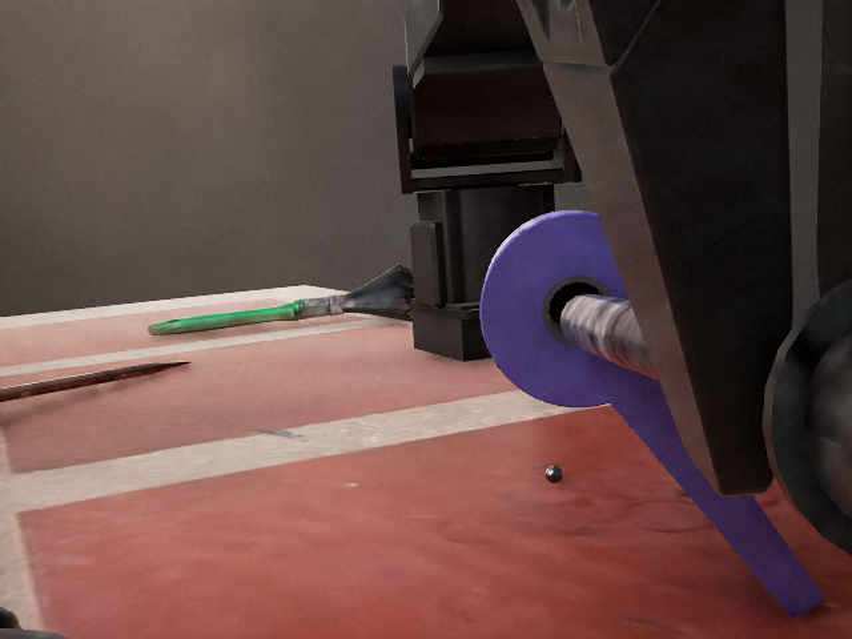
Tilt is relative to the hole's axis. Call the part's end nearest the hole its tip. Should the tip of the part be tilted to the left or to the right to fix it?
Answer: The tip should be tilted to the right.
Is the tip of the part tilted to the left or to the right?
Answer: The tip is tilted to the left.
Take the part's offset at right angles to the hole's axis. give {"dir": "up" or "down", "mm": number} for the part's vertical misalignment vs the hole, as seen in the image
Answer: {"dir": "down", "mm": 1}
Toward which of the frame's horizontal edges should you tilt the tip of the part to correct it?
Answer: Toward the top edge
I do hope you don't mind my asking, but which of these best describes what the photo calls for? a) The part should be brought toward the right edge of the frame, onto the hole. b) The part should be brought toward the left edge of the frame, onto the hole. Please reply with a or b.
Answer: b
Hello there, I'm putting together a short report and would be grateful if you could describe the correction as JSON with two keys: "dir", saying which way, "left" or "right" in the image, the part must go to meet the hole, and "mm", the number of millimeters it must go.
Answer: {"dir": "left", "mm": 1}
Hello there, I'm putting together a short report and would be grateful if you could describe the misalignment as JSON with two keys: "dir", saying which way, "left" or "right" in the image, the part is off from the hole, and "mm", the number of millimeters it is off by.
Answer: {"dir": "right", "mm": 1}
